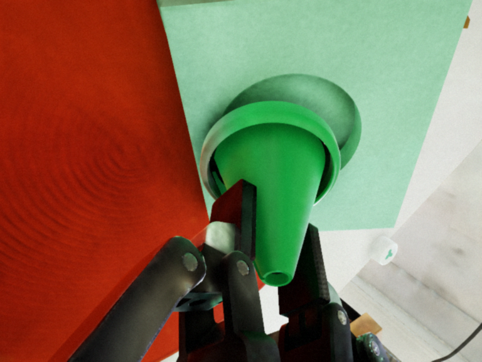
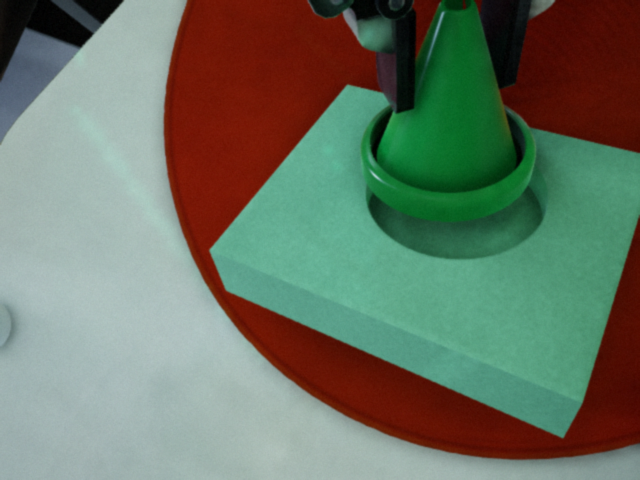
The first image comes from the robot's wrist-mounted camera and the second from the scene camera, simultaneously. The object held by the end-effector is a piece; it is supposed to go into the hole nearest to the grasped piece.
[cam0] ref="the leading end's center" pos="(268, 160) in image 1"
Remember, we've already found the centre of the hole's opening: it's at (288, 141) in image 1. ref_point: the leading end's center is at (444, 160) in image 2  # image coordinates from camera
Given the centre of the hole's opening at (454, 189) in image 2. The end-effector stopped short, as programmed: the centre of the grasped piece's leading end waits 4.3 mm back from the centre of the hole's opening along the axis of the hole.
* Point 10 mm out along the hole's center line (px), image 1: (290, 153)
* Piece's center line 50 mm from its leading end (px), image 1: (274, 237)
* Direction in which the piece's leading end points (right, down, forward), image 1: [0.02, -0.68, 0.73]
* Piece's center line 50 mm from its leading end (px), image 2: (453, 54)
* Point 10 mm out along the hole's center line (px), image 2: (456, 171)
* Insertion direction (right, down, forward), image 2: [0.12, 0.64, 0.76]
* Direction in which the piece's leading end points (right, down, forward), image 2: [0.10, 0.64, 0.76]
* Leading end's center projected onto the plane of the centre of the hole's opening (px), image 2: (444, 168)
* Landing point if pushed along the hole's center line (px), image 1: (268, 155)
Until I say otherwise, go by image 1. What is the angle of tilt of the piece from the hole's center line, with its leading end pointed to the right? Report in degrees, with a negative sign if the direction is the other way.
+0.5
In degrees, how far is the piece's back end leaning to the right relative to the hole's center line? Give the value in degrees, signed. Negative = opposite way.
-0.5
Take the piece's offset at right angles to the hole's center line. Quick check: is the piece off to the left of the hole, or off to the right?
It's off to the left.
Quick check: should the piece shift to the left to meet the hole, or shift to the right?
It should shift to the right.
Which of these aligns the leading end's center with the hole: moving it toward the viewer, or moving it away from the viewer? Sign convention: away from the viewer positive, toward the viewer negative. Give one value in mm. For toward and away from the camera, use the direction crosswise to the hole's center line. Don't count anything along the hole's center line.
-8
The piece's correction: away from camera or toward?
Toward the camera.
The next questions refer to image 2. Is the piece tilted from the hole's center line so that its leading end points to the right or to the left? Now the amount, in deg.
Left, 0.7°
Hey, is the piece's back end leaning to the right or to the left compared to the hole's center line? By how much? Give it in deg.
Right, 0.7°
